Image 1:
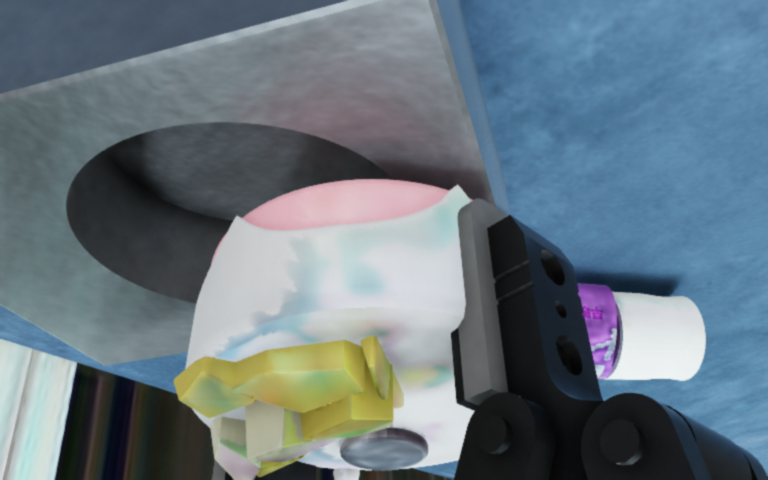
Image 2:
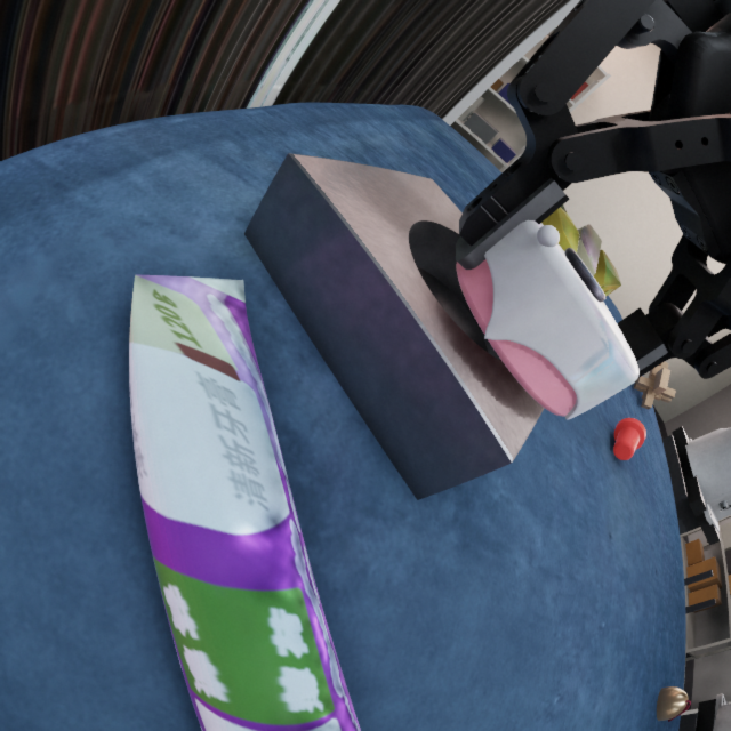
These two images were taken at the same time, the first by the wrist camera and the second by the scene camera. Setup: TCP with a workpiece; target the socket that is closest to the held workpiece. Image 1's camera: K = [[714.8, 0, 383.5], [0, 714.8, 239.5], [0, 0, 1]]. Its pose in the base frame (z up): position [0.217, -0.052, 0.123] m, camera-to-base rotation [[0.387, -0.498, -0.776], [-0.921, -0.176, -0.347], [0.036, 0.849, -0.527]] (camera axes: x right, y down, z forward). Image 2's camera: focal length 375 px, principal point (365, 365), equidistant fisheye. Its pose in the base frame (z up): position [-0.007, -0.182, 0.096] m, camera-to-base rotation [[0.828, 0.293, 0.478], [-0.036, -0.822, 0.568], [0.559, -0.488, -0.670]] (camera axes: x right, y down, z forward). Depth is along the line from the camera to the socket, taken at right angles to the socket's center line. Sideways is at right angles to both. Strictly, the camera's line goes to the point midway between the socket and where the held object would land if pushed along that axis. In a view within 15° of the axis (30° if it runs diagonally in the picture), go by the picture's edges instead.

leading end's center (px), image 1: (372, 279)
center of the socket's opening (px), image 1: (247, 234)
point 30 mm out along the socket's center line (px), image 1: (237, 368)
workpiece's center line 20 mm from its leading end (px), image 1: (372, 363)
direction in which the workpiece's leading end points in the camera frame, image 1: [-0.01, -0.80, 0.60]
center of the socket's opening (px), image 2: (478, 287)
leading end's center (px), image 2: (518, 332)
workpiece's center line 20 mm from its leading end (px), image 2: (563, 299)
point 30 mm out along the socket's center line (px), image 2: (534, 240)
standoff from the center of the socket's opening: 7.9 mm
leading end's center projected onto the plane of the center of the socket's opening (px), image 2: (501, 343)
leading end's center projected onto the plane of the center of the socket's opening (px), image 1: (371, 247)

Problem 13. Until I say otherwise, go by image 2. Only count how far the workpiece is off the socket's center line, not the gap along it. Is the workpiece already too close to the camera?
Yes

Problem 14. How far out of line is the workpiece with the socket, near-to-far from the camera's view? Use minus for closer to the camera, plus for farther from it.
-15.6 mm

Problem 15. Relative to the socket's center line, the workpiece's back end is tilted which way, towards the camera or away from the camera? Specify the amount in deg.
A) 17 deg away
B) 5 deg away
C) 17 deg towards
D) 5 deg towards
B

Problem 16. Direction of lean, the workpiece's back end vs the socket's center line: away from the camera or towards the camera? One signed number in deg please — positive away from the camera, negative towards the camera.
5

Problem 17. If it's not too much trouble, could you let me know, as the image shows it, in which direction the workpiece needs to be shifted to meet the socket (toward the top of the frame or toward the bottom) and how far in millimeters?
Toward the top of the frame, 22.1 mm

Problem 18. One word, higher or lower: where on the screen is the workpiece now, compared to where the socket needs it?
lower

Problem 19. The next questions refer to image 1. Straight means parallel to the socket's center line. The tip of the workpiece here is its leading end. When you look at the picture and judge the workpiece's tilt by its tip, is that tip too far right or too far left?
The tip is too far right.

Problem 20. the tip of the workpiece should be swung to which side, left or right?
left
